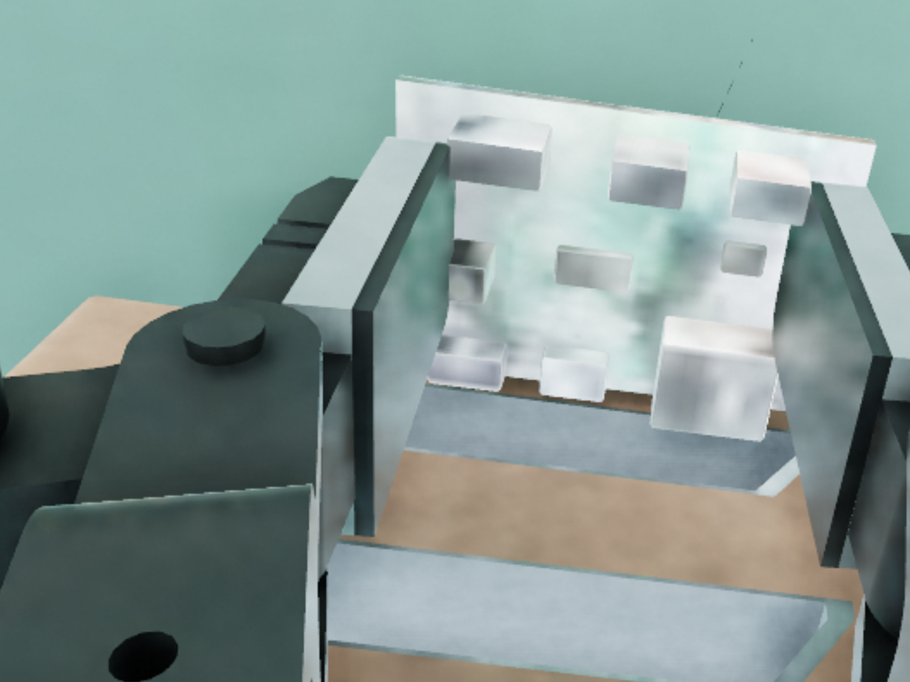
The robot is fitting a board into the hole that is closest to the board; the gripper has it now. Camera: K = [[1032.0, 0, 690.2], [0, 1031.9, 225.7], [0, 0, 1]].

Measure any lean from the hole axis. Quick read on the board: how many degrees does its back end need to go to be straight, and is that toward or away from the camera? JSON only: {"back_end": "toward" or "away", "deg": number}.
{"back_end": "away", "deg": 3}

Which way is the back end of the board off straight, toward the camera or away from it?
Toward the camera, by 3°.

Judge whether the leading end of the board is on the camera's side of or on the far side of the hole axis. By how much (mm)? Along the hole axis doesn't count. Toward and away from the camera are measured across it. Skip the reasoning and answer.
3.6 mm to the far side

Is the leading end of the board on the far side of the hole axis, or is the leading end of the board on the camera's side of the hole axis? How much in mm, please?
3.6 mm to the far side

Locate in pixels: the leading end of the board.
[603, 403]

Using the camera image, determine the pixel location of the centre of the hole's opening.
[581, 436]

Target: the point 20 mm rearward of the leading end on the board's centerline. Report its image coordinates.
[619, 268]

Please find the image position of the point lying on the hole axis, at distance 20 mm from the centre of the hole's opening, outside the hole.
[597, 296]

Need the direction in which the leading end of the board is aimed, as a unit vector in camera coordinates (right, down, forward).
[-0.13, 0.86, 0.50]

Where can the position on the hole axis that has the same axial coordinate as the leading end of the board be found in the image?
[583, 419]

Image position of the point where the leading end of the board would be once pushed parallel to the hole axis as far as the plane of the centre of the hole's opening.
[601, 420]

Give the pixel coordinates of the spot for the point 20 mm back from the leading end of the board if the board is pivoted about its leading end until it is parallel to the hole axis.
[621, 263]
